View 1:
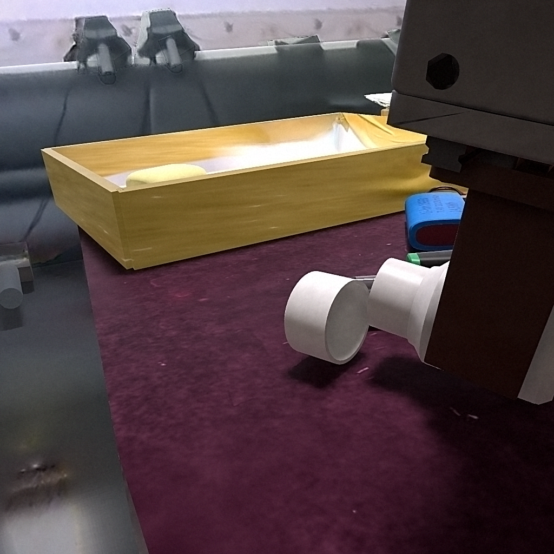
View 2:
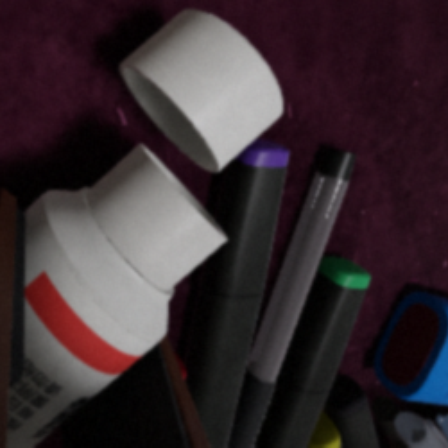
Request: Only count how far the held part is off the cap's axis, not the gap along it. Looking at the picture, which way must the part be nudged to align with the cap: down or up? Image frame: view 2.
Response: Up
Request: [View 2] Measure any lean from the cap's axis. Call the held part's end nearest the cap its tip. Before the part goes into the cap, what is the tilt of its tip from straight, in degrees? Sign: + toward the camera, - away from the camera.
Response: +9.9°
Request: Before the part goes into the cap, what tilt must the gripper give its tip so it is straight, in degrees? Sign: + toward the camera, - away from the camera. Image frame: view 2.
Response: -9.9°
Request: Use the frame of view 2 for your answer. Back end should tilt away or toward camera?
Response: toward
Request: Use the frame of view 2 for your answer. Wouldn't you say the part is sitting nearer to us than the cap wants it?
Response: Yes
